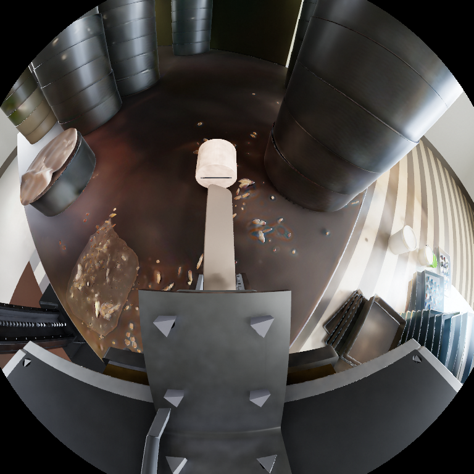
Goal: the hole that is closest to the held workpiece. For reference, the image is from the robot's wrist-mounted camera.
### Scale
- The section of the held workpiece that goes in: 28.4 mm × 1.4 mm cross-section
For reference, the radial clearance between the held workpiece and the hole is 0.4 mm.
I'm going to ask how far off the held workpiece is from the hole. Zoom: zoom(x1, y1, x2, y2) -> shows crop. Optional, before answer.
zoom(160, 170, 280, 290)
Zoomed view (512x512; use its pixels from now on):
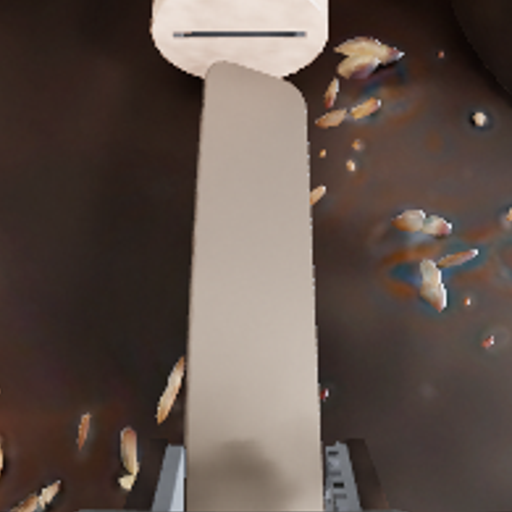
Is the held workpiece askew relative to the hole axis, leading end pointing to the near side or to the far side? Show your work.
If it were straight, the held workpiece would be seen about 55° from end-on
It's seen about 48° from end-on
Its back end leans 55 - 48 = 7° to the near side, so its leading end points to the far side
Answer: Far side
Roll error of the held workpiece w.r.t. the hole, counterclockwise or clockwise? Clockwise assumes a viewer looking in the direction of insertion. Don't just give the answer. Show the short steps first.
Across its leading end, its midline runs from (217, 58) to (294, 84)
Matched to the hole, that would run from (213, 71) to (300, 71)
So it's rolled about 27° clockwise
Answer: Clockwise
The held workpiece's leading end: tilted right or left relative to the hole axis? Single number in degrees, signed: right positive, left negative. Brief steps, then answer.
Leading end at (256, 71)
50 mm back along its center line: (254, 239)
If it were straight, that would be at (254, 251)
The difference has a component of 0.0 px left
At about 4.44 px/mm, that's 0.0 / 4.44 = 0.0 mm
Its back end leans asin(0.0 / 50) = 0° that way
Answer: 0
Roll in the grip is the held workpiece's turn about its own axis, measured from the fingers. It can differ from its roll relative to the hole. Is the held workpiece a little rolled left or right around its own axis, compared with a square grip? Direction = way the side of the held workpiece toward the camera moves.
Right
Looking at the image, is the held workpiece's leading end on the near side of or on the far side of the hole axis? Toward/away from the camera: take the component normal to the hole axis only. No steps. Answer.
Far side
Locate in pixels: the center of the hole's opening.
(239, 34)
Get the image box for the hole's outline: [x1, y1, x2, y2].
[182, 32, 295, 37]
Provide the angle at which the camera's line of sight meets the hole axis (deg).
52
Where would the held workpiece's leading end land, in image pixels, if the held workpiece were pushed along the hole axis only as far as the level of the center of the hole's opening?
(257, 40)
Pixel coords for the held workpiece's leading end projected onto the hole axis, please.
(238, 65)
